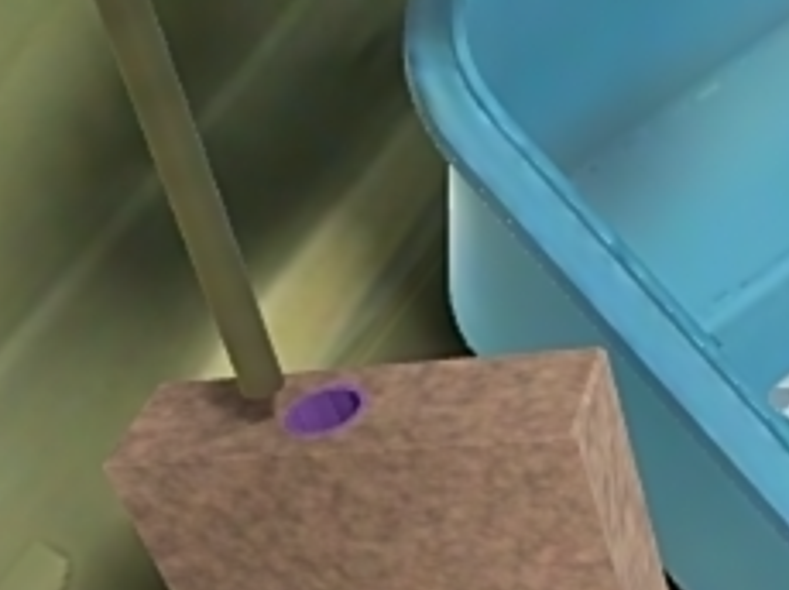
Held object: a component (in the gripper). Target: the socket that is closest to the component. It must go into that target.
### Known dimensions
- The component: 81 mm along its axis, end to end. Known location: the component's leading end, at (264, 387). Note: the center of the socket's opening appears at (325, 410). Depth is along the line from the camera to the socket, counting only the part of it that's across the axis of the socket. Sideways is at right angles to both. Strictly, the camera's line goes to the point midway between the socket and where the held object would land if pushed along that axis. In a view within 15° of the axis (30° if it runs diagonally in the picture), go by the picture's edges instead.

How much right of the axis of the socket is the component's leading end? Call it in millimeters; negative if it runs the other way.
-5
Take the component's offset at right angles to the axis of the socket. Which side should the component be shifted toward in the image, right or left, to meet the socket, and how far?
Right, 5 mm
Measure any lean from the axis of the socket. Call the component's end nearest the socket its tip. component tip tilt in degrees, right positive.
-3
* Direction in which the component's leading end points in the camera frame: [0.20, 0.79, 0.57]
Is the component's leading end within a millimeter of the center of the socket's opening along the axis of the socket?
No
